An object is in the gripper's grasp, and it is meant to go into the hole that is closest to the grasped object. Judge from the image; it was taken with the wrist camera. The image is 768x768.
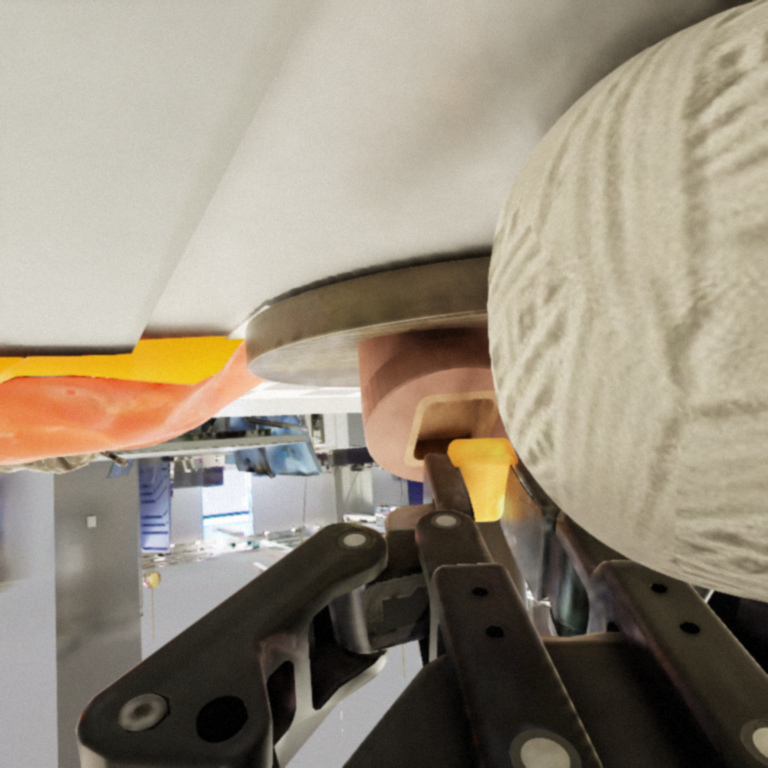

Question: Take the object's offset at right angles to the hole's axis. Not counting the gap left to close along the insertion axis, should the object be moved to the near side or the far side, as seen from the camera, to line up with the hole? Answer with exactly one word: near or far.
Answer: near
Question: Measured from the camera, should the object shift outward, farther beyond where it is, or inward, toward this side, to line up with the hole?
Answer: Inward
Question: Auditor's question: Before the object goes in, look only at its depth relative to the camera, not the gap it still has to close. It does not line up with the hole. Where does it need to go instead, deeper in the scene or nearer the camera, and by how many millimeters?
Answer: Nearer the camera, 7.4 mm
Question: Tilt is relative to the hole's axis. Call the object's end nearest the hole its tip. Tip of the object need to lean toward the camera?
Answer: Yes
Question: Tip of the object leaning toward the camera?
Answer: No
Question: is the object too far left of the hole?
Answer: no
